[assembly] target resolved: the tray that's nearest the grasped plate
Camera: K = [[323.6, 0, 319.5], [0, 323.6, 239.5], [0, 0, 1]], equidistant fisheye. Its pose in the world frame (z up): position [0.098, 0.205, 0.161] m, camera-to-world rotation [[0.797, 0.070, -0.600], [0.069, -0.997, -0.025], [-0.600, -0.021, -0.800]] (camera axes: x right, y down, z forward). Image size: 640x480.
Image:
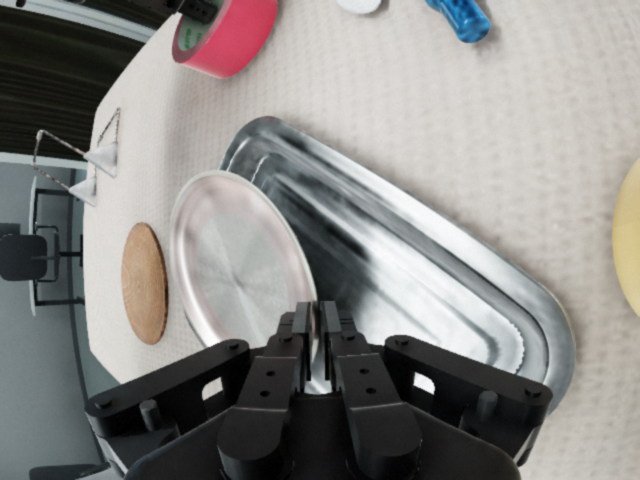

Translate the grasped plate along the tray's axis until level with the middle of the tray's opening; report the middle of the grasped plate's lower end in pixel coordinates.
(253, 281)
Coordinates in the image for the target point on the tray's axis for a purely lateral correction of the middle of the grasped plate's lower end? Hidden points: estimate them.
(286, 327)
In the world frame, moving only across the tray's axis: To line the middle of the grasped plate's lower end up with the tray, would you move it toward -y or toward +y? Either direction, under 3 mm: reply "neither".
-y
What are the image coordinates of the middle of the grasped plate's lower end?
(237, 283)
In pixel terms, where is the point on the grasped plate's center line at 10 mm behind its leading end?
(225, 288)
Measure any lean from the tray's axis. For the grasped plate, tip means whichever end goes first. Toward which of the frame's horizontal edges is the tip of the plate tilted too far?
Toward the top edge
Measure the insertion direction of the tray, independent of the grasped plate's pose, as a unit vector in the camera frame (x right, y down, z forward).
[0.60, 0.02, 0.80]
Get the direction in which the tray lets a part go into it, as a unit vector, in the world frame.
[0.00, 0.00, -1.00]
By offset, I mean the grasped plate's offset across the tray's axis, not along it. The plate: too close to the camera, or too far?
Too far
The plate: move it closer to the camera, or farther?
Closer
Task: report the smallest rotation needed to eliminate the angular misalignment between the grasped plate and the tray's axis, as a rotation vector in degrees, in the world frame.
[-14, -1, 0]
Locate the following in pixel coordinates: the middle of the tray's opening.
(302, 323)
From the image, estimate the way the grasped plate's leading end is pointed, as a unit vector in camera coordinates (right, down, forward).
[0.58, -0.23, 0.78]
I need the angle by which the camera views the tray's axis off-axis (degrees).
41.9
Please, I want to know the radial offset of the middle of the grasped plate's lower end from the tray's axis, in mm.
47
